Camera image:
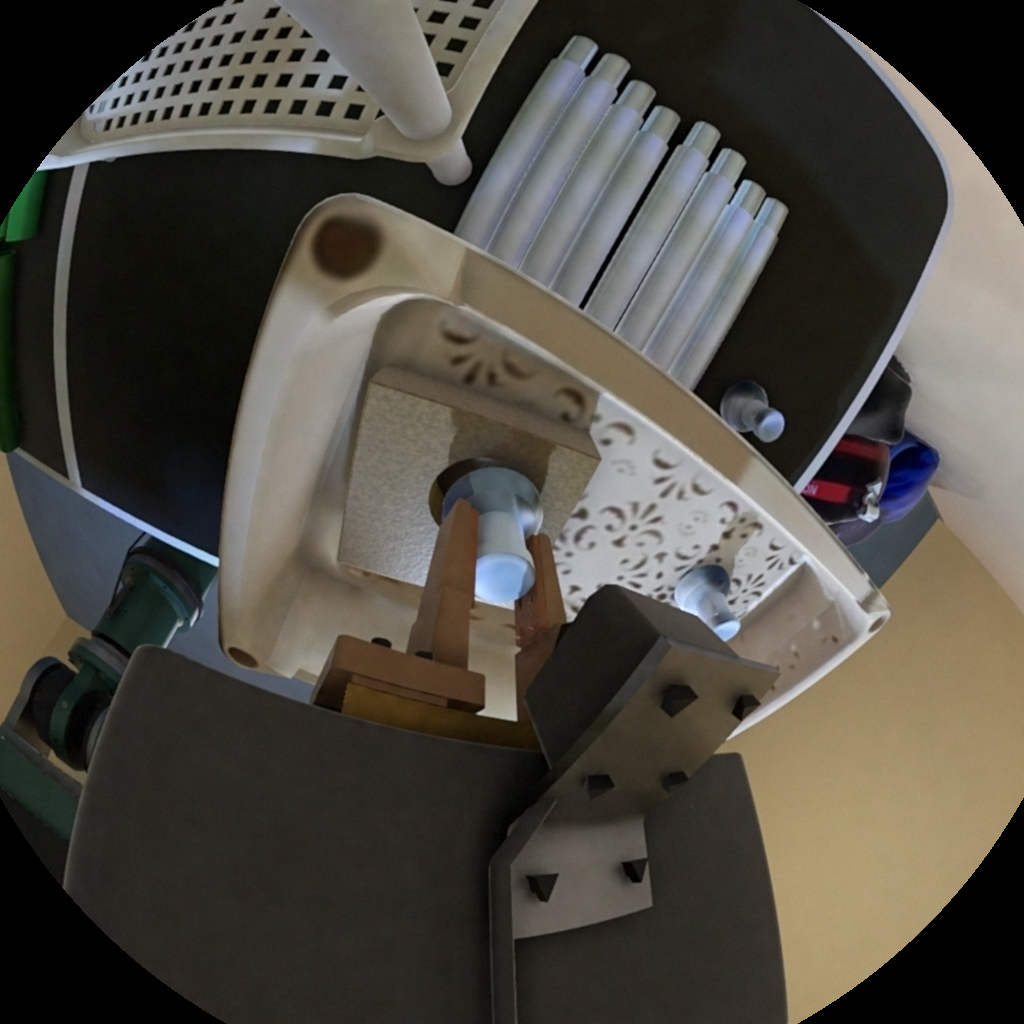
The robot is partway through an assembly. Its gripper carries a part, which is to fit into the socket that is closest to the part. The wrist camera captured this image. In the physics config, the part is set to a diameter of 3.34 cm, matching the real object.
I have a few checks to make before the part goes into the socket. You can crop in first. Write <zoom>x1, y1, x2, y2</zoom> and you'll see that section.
<zoom>390, 420, 600, 630</zoom>
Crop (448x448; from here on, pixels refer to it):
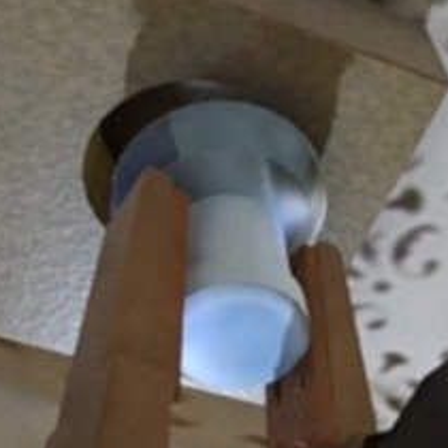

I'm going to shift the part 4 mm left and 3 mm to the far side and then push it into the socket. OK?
No. Tilt the part's rear end 5° left, pivoting on its leading end. Then make that move, and push it straight in.

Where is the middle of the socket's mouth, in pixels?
(193, 180)

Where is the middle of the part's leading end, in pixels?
(218, 194)

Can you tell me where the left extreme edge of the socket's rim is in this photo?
(81, 175)

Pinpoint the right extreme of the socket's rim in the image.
(305, 186)

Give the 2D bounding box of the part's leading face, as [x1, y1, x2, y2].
[113, 101, 322, 274]

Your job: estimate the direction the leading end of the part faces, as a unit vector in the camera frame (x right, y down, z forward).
[-0.11, -0.57, 0.82]

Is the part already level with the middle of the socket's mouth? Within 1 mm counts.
No

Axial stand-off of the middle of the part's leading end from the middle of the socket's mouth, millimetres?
7 mm

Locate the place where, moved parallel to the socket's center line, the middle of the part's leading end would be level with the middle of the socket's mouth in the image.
(218, 169)

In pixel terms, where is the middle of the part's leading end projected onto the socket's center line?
(191, 205)
